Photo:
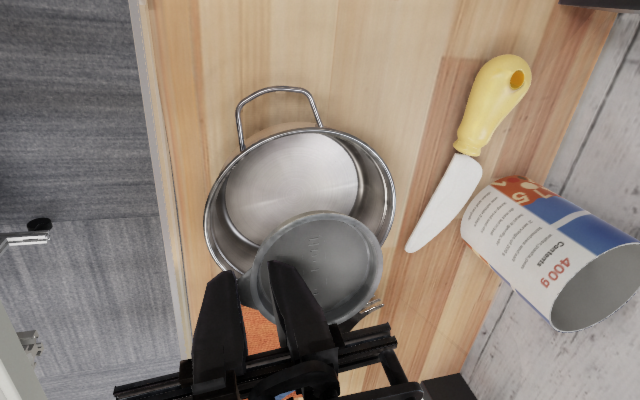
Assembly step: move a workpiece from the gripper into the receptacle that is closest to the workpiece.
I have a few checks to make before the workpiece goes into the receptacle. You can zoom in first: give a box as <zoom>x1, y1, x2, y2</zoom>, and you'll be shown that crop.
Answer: <zoom>40, 40, 400, 400</zoom>
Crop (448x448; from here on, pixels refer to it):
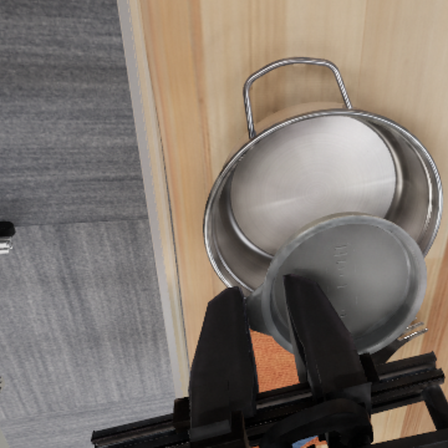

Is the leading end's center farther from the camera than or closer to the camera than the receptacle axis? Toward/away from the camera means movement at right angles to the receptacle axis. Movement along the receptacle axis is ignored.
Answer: Farther

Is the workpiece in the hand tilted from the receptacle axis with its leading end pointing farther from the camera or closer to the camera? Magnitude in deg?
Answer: Farther, 7°

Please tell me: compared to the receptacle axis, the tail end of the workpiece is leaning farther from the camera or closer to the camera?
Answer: Closer
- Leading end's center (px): (342, 282)
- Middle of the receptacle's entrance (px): (331, 228)
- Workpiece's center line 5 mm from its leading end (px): (345, 289)
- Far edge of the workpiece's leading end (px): (365, 337)
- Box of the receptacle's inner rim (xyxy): [209, 115, 439, 315]
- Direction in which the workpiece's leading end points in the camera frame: [-0.26, -0.36, 0.90]
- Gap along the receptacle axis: 0.014 m
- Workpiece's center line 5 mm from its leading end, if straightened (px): (345, 291)
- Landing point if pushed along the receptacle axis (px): (334, 261)
